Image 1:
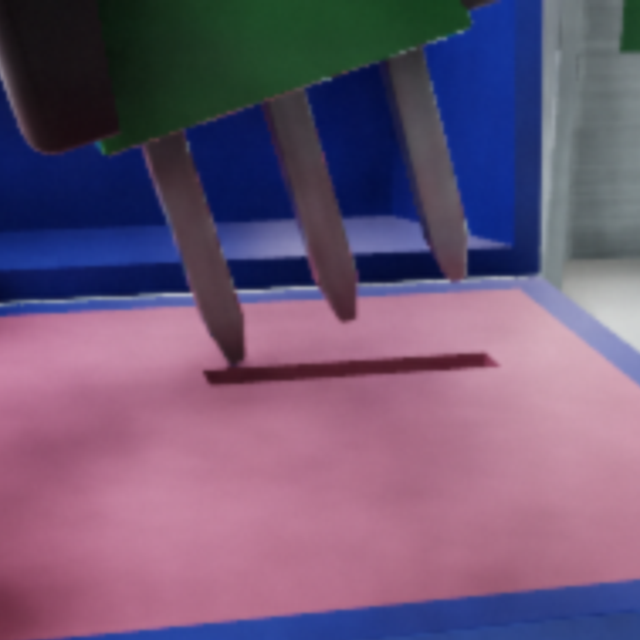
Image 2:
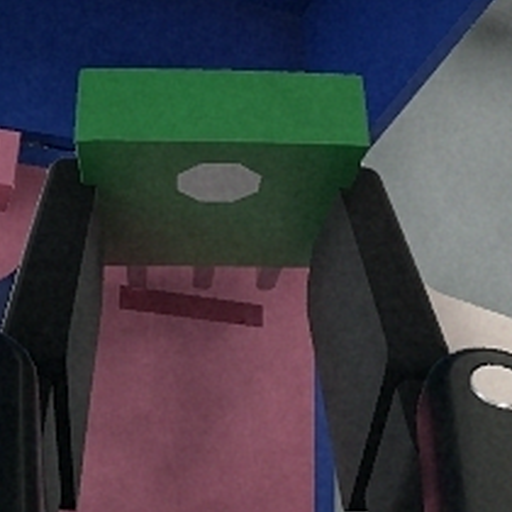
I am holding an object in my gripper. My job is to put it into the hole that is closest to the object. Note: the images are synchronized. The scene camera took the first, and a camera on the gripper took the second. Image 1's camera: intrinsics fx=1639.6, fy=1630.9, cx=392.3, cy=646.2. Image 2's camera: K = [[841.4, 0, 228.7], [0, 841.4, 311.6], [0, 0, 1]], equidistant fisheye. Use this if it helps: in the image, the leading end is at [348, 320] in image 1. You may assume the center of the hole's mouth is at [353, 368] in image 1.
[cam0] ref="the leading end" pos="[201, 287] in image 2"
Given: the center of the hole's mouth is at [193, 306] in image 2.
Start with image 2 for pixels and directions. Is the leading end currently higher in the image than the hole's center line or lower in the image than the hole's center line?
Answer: higher

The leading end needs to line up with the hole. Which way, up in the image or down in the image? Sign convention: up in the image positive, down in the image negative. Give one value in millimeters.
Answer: -2
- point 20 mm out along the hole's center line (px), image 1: [356, 122]
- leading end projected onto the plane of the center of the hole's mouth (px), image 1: [347, 360]
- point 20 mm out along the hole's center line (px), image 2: [238, 266]
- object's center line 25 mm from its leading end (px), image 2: [208, 222]
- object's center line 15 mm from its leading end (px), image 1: [297, 146]
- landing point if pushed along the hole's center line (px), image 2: [194, 294]
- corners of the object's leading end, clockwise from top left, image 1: [225, 362], [462, 273], [470, 279], [230, 368]
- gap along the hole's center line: 3 mm

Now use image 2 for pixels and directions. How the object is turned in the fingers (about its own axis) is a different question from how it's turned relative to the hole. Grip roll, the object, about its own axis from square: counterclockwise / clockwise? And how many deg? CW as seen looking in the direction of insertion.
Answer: 2° counterclockwise

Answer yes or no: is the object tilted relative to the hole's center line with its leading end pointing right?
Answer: yes

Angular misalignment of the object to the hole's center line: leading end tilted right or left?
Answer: right

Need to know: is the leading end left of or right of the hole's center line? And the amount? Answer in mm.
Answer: 0 mm
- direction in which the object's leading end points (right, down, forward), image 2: [-0.07, 0.32, 0.94]
